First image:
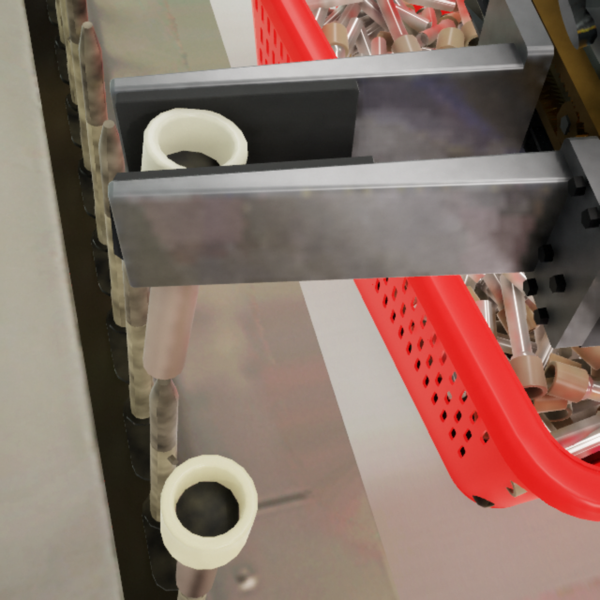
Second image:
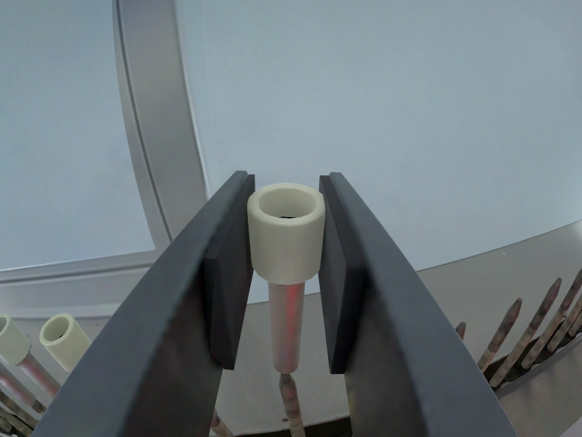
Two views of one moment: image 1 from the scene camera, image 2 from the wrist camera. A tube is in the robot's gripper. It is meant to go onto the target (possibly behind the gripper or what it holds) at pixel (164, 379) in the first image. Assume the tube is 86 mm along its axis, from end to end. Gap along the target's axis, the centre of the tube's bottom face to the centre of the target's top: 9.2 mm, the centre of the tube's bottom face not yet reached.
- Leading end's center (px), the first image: (163, 361)
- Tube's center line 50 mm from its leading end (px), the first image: (180, 253)
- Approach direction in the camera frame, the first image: [-0.15, 0.50, 0.85]
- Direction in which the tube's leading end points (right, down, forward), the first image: [-0.21, 0.59, 0.78]
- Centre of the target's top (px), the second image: (284, 372)
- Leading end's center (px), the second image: (285, 362)
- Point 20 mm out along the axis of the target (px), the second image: (279, 350)
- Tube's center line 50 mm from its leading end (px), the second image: (286, 294)
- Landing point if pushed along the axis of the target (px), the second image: (287, 372)
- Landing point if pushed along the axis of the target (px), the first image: (163, 374)
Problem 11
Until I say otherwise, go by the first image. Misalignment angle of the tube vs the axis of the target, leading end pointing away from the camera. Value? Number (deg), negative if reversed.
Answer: -6
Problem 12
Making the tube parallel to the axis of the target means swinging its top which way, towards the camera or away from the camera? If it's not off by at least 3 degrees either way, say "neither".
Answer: Towards
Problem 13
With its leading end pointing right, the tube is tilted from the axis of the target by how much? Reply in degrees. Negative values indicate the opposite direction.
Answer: -4
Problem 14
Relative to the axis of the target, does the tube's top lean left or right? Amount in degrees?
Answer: Right, 4 degrees
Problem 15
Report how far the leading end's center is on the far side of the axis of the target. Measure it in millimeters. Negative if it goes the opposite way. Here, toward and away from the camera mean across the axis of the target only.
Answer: 1.5
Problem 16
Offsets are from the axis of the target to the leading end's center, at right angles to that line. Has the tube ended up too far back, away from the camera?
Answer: Yes
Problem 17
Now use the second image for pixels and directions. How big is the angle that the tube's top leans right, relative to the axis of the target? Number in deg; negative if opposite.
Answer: 5
